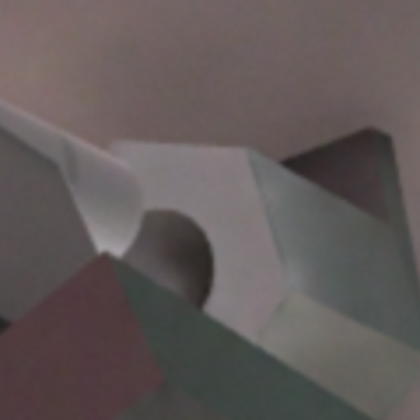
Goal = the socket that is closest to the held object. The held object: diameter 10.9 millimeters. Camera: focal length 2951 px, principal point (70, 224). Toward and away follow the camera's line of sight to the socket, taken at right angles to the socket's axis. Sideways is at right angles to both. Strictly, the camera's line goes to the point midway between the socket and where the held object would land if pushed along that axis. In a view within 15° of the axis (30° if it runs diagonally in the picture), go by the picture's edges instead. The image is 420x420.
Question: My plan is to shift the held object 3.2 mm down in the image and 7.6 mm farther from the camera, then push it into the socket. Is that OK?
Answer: Yes. It's already straight, so go ahead.
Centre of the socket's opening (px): (152, 277)
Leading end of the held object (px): (96, 215)
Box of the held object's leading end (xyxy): [46, 158, 147, 272]
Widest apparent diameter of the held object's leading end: 118 px
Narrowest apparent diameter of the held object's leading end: 96 px
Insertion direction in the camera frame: [0.54, 0.25, 0.81]
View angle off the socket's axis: 34°
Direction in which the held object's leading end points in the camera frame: [0.53, 0.24, 0.81]
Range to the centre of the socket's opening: 29.5 cm
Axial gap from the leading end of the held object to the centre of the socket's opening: 23.7 mm
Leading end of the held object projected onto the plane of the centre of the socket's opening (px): (223, 275)
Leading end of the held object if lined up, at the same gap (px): (22, 218)
